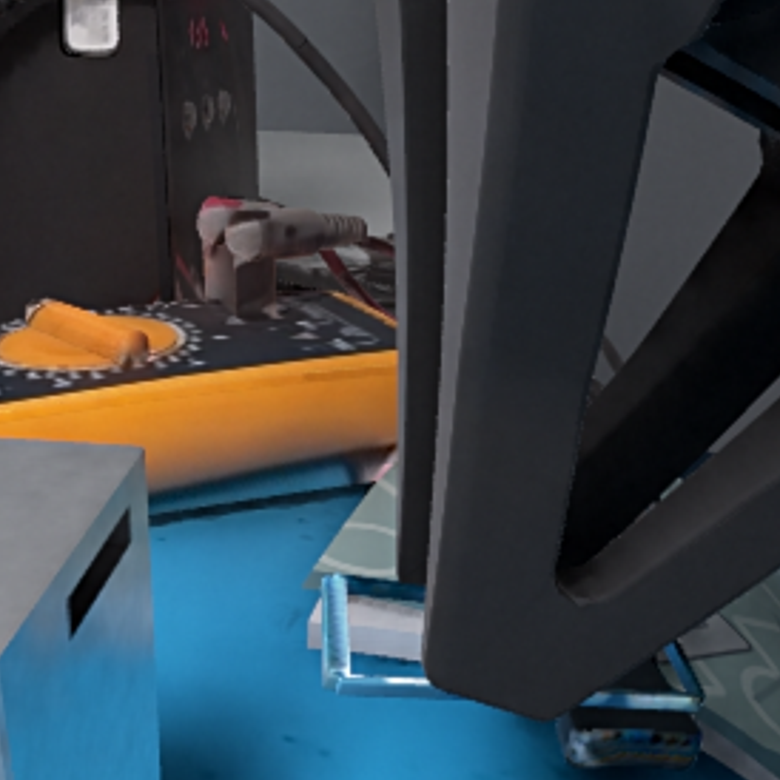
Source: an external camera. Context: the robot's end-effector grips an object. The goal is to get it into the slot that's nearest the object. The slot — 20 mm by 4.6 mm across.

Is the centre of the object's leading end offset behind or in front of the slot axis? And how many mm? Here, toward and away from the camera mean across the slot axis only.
in front, 2 mm
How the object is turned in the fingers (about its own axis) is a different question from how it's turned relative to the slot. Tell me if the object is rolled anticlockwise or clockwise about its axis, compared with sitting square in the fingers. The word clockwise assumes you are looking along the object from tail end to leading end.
anticlockwise
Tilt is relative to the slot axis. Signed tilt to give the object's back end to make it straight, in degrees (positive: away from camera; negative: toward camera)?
-13.0°
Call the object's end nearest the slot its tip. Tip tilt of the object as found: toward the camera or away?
As found, the tip is tilted 13.0° toward the camera.
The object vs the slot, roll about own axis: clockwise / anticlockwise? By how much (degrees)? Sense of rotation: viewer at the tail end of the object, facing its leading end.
anticlockwise, 6.9°
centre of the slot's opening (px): (101, 568)
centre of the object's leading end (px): (322, 628)
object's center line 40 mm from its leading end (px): (690, 685)
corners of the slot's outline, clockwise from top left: (128, 507), (130, 543), (71, 637), (68, 598)
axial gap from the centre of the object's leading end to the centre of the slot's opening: 24 mm
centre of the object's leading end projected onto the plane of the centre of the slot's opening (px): (91, 601)
